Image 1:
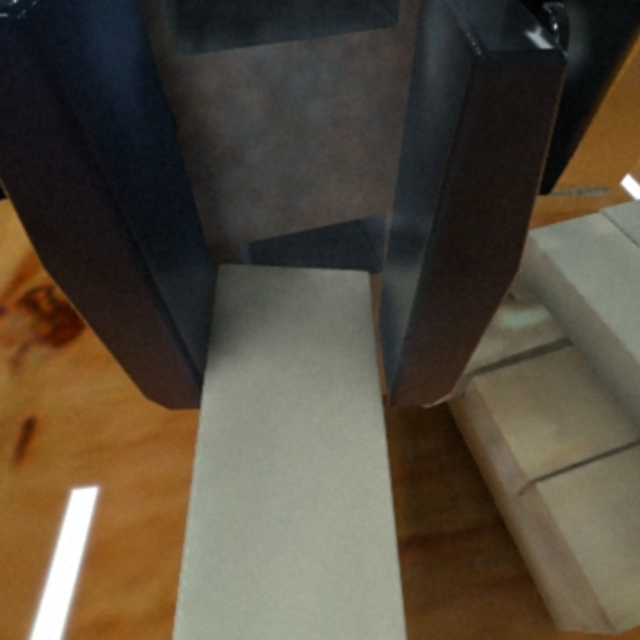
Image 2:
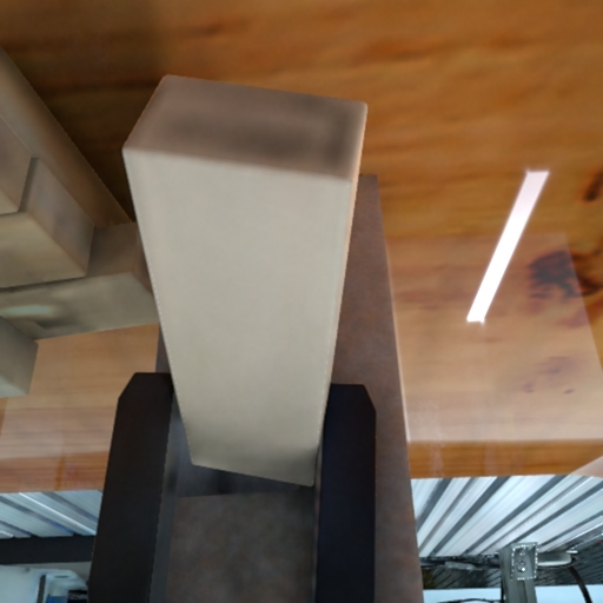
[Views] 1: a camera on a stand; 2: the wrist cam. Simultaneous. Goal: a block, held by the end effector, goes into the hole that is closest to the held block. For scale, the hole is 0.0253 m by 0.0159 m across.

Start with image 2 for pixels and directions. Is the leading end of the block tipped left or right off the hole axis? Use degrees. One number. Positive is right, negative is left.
-12

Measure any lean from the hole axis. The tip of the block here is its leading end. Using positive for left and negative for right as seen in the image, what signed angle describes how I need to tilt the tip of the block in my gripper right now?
-12°

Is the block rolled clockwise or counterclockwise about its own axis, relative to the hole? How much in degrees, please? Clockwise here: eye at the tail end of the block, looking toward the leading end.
11 degrees clockwise

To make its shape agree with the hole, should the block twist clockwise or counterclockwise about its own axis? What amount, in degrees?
11 degrees counterclockwise

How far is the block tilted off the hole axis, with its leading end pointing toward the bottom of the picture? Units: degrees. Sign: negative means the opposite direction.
+10

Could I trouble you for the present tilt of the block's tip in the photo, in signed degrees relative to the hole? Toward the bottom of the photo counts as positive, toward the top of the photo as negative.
+10°

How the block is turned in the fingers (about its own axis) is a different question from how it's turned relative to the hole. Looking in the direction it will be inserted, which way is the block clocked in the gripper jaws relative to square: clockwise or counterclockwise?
Clockwise

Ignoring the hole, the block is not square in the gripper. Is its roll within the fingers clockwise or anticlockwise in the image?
Clockwise

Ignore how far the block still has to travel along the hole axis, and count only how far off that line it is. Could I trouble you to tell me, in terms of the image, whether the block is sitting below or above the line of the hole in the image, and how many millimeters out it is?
Above, 1.0 mm

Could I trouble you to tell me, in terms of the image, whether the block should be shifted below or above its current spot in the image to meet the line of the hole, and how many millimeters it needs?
Below, 1.0 mm
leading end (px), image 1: (292, 287)
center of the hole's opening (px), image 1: (317, 259)
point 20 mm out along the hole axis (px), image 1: (348, 355)
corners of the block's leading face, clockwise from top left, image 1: (218, 262), (369, 269), (351, 308), (222, 304)
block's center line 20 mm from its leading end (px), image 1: (291, 407)
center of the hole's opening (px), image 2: (238, 454)
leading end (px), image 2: (259, 442)
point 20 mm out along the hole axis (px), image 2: (208, 424)
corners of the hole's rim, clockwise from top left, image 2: (181, 421), (297, 411), (299, 489), (176, 497)
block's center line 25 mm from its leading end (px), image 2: (257, 374)
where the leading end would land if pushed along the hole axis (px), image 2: (264, 448)
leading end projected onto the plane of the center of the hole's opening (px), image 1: (288, 269)
